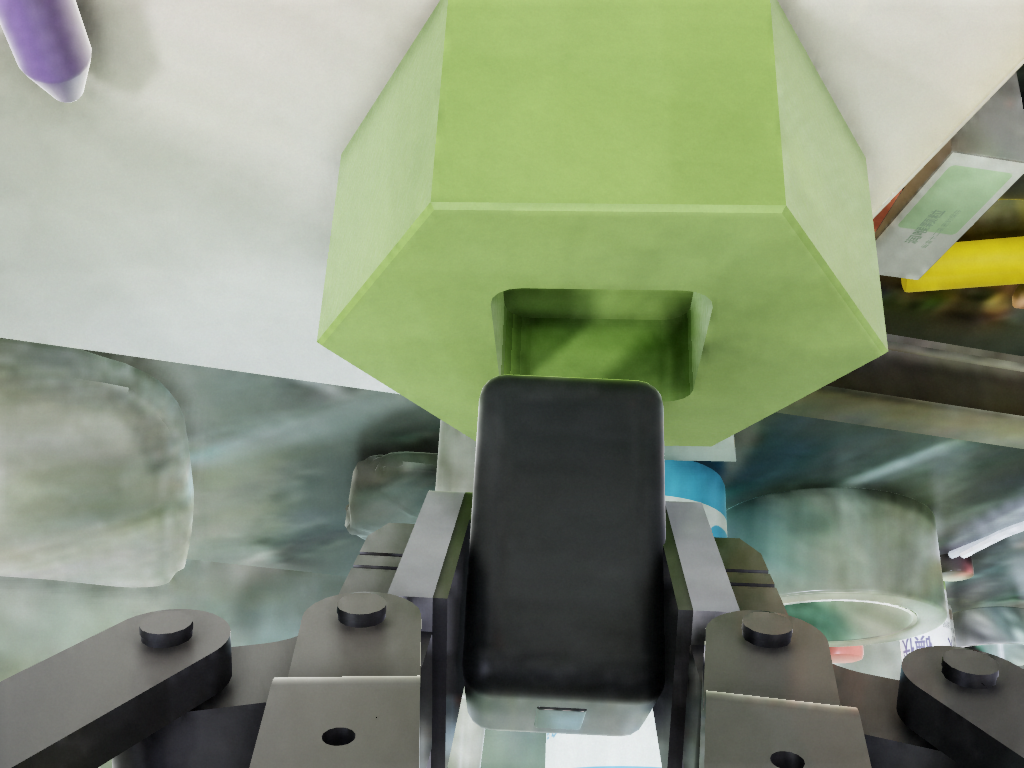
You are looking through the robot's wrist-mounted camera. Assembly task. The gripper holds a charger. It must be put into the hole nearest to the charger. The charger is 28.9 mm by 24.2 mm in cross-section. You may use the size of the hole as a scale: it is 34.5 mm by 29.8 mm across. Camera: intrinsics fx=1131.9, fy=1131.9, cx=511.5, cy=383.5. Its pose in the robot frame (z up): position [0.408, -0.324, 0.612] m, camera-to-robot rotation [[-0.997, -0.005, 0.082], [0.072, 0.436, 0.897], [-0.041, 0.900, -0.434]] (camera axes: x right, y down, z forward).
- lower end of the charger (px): (567, 415)
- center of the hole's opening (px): (598, 350)
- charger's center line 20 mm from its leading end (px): (563, 551)
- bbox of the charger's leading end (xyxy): [485, 366, 660, 457]
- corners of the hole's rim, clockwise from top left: (488, 287), (716, 290), (690, 402), (501, 398)
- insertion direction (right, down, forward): [0.04, -0.90, 0.43]
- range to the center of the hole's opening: 16.5 cm
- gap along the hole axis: 0.0105 m
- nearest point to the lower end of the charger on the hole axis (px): (597, 416)
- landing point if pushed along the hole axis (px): (568, 349)
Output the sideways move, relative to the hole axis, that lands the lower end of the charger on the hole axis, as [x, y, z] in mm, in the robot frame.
[-4.3, 0.2, 0.0]
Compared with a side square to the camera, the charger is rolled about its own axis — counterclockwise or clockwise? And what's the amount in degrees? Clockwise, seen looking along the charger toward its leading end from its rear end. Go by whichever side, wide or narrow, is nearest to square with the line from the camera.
2° clockwise
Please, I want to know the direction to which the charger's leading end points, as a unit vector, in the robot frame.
[0.00, 0.02, -1.00]
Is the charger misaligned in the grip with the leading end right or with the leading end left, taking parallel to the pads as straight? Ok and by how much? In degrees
1° left
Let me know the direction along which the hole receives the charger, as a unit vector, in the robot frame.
[0.00, 0.00, -1.00]
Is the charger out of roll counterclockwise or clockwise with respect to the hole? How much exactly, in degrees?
3° clockwise
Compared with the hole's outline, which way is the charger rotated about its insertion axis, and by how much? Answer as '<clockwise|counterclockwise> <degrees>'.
clockwise 3
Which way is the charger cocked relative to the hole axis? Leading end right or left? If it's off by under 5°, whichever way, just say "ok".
ok
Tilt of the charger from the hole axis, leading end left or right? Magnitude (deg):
0°
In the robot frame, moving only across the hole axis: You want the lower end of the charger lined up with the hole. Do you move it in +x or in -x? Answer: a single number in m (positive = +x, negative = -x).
-0.0043
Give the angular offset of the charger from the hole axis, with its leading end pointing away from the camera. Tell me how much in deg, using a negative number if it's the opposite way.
1
